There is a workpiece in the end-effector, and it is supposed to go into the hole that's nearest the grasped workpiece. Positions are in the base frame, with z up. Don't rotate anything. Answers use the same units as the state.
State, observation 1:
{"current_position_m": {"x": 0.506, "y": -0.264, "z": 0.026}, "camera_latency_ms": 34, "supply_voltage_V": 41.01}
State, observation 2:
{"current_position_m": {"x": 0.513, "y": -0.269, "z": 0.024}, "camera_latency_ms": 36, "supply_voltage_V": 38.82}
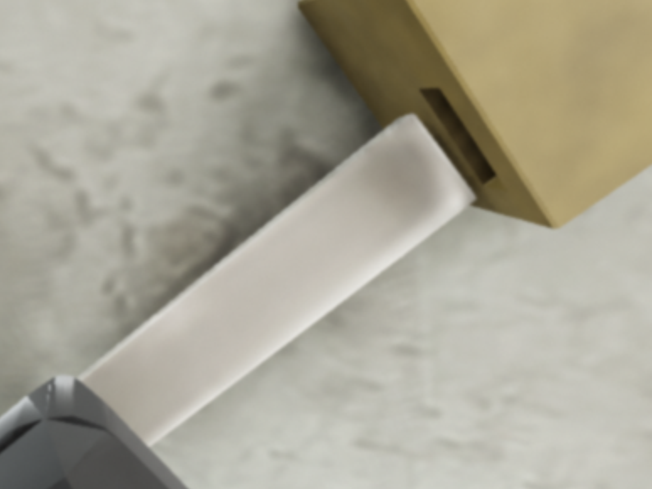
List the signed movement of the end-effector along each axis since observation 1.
{"x": 0.007, "y": -0.005, "z": -0.002}
